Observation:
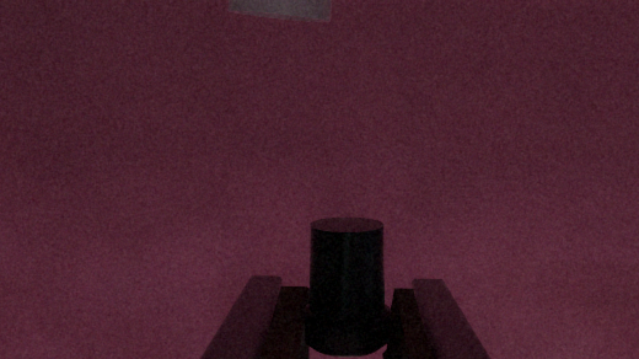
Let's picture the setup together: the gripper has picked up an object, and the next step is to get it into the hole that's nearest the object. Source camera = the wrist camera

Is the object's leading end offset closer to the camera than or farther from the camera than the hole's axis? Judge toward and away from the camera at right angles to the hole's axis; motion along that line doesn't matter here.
Closer
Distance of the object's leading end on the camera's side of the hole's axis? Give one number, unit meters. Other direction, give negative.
0.0041
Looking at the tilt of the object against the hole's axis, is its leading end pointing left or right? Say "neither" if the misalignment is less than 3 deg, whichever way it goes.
Left
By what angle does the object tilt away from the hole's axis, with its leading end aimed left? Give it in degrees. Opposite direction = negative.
5.3
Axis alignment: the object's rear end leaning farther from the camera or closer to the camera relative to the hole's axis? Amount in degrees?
Closer, 1.4 deg
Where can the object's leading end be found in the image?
(347, 224)
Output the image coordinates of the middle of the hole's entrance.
(279, 16)
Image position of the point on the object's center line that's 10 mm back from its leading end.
(346, 324)
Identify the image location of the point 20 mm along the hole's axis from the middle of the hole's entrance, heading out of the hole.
(264, 223)
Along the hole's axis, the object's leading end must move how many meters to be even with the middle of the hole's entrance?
0.0184 m
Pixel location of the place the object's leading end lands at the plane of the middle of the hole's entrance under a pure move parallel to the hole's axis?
(366, 23)
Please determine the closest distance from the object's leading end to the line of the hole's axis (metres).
0.0090 m
